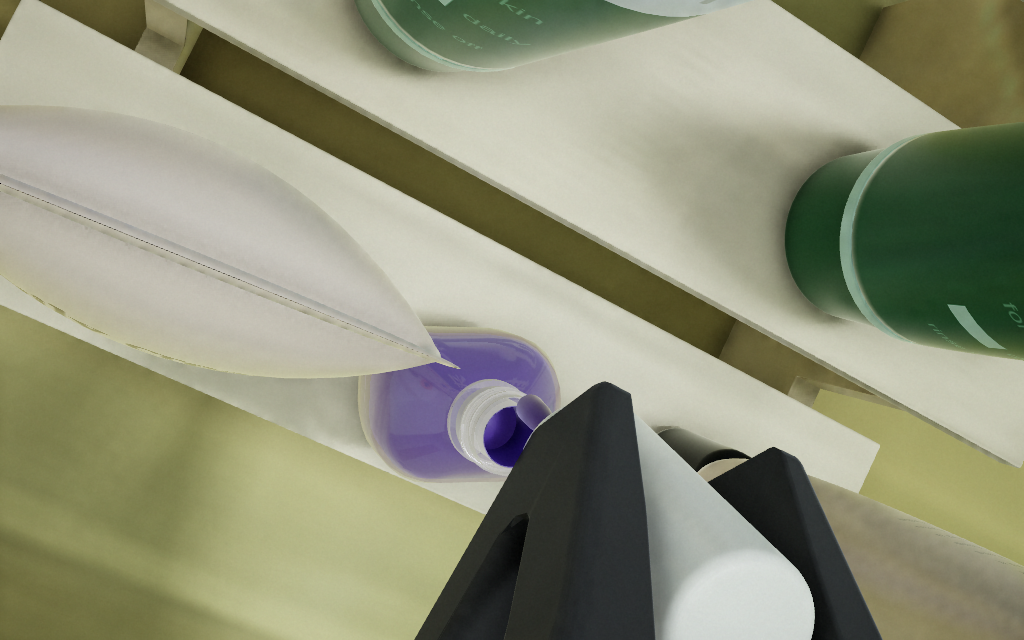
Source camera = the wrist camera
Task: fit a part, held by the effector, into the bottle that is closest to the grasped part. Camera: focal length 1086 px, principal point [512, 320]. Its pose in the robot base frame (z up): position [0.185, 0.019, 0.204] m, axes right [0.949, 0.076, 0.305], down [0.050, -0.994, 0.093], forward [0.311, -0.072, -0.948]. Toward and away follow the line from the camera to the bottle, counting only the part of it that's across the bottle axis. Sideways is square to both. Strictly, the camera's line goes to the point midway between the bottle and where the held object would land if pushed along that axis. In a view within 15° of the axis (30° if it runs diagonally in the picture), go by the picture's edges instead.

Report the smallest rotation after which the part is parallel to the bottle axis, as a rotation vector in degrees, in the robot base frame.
[-6, 3, 0]
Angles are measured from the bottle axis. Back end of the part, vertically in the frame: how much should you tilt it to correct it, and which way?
7°, up
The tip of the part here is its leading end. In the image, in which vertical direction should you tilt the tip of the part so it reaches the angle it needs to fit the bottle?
Down
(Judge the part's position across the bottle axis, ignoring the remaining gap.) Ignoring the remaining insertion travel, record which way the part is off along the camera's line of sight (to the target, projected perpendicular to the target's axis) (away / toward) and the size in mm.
Toward, 3.0 mm
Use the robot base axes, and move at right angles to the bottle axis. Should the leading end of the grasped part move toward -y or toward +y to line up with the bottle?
-y
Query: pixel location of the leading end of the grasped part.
[527, 405]
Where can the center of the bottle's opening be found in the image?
[513, 437]
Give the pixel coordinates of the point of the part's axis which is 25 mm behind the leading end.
[580, 462]
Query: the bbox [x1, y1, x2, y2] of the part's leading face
[513, 391, 540, 418]
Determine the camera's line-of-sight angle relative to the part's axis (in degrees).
22
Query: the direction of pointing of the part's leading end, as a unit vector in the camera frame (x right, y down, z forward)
[-0.25, -0.20, 0.95]
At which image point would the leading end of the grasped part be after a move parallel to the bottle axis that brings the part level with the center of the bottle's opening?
[514, 398]
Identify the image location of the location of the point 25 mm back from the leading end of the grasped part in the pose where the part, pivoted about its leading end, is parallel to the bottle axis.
[593, 439]
